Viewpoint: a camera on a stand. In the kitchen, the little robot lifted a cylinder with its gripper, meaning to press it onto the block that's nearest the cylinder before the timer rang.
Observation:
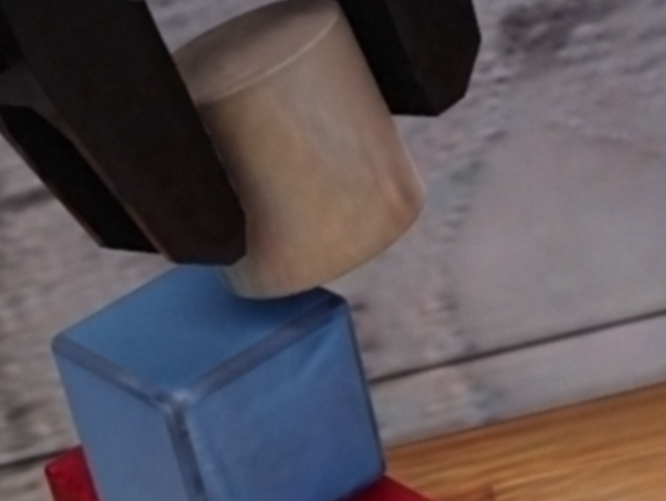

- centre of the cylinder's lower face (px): [325, 239]
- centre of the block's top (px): [195, 315]
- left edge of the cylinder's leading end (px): [225, 285]
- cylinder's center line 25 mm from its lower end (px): [246, 75]
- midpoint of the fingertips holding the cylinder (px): [309, 177]
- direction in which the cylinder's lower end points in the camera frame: [0.42, 0.82, 0.38]
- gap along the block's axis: 4.0 mm
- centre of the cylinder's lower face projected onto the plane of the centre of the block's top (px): [331, 264]
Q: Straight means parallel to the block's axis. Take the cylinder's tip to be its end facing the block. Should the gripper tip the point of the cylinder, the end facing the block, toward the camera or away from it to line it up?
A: Away from it
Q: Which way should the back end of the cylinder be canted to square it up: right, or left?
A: It should be canted right.
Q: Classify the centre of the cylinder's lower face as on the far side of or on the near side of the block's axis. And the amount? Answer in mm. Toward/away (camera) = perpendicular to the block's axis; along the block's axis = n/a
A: far side, 4.1 mm
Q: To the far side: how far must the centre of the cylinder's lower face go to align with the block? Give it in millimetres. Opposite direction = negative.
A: -4.1
